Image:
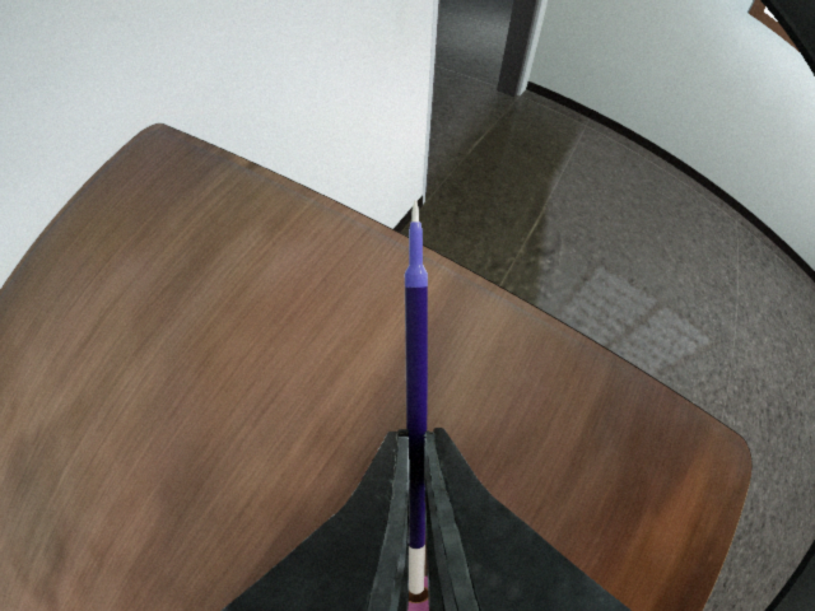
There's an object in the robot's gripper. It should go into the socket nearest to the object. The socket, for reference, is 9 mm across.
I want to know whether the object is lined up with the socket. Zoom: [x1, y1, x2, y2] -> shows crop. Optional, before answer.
[360, 481, 490, 611]
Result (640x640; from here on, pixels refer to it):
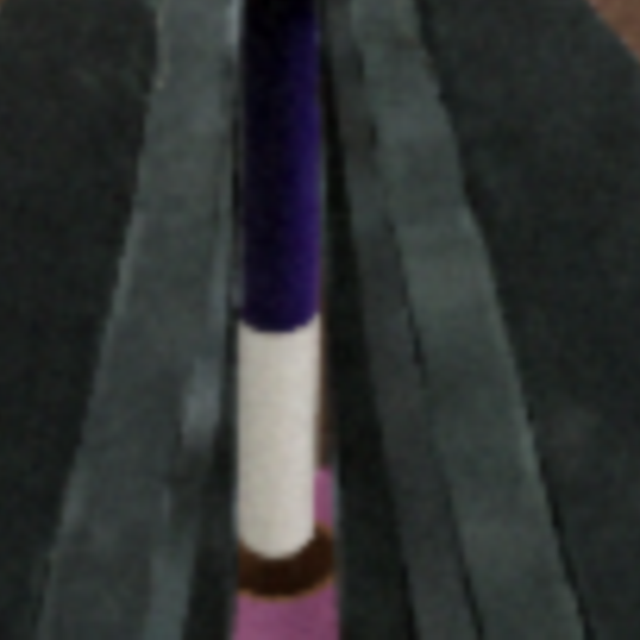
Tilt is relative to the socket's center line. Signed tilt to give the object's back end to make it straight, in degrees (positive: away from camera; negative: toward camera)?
+8°
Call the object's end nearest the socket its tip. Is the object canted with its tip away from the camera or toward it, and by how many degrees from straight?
Tip away from the camera, 8°
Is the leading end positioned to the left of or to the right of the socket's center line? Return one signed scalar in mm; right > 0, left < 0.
0.0
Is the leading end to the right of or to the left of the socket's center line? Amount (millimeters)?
0.0 mm
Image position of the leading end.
(275, 528)
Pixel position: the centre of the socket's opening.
(275, 555)
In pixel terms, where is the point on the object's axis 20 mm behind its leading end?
(276, 363)
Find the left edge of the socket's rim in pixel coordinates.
(213, 555)
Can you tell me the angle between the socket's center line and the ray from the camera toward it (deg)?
44°
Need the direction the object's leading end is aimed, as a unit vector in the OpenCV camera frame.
[0.01, 0.99, 0.17]
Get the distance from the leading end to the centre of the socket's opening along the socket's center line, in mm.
2.9 mm
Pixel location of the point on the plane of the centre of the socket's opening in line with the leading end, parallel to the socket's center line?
(275, 553)
